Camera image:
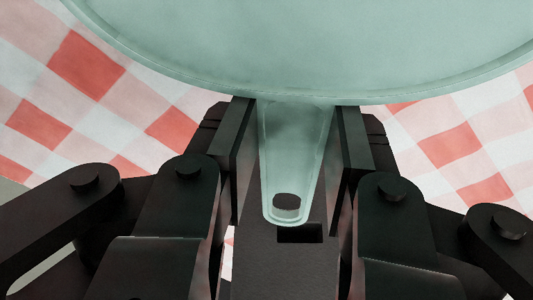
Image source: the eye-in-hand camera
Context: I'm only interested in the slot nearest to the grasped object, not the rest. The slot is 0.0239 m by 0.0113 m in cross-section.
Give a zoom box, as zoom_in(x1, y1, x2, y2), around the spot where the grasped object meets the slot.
zoom_in(180, 110, 340, 270)
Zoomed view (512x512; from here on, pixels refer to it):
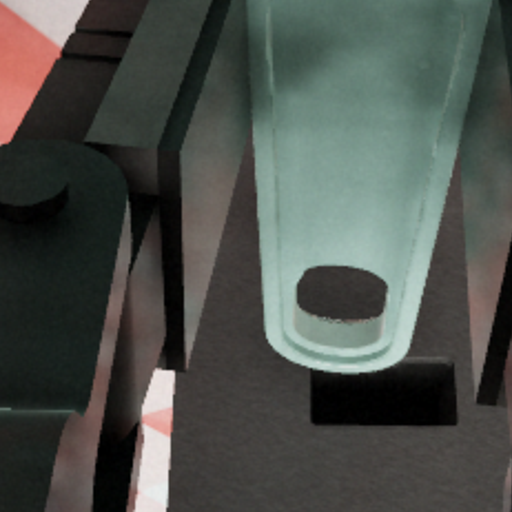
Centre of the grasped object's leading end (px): (336, 349)
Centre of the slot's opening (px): (383, 390)
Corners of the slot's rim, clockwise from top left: (310, 355), (453, 357), (458, 426), (310, 424)
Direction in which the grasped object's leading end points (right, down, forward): [0.00, 0.63, 0.77]
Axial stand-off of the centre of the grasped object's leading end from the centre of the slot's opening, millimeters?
Can't tell exactly when looking along the axis: roughly 11 to 31 mm. A look from the side would help.
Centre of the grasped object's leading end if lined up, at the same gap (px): (394, 353)
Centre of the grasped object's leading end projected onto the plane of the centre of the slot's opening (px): (331, 387)
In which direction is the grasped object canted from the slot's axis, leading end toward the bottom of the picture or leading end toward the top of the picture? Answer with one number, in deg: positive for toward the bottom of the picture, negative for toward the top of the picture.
12
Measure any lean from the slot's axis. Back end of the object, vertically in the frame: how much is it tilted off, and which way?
12°, up
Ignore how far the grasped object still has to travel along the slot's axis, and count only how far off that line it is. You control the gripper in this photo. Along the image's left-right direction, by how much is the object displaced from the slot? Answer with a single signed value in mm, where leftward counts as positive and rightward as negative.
+8.5 mm
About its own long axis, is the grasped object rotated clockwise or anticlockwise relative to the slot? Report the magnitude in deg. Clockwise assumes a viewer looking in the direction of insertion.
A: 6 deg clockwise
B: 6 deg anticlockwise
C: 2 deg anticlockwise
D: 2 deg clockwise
A
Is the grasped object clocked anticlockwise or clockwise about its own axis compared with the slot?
Clockwise
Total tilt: 12 deg
